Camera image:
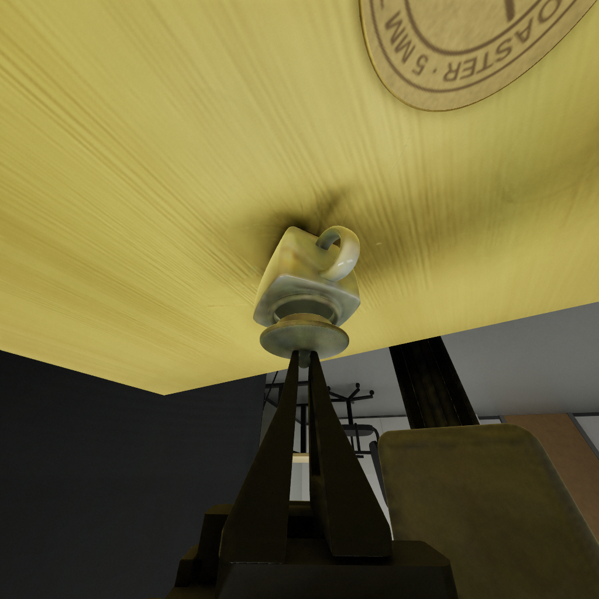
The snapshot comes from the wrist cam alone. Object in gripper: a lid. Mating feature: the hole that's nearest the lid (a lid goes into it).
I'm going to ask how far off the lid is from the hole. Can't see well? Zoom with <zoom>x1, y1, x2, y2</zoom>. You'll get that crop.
<zoom>250, 280, 380, 410</zoom>
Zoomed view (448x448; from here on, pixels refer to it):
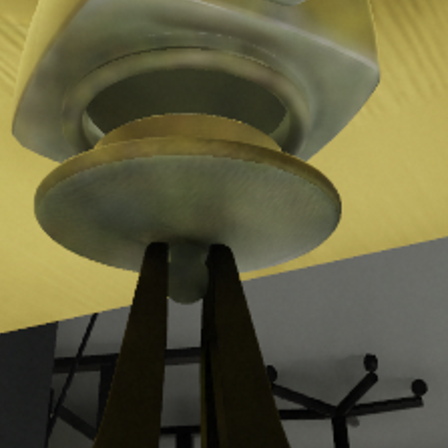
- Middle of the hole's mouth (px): [185, 136]
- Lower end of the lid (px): [187, 161]
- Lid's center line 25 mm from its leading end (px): [185, 292]
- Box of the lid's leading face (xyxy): [91, 112, 284, 202]
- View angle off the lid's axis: 63 degrees
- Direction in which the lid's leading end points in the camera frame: [0.02, -0.82, 0.57]
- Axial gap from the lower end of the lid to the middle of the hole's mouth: 4.5 mm
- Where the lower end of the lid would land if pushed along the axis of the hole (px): [187, 141]

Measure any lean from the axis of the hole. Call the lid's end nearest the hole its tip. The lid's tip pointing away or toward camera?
toward

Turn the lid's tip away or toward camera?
away

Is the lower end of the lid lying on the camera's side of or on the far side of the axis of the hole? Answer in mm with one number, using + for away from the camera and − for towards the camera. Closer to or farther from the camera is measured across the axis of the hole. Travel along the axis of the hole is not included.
1.7

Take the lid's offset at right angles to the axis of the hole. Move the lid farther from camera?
No
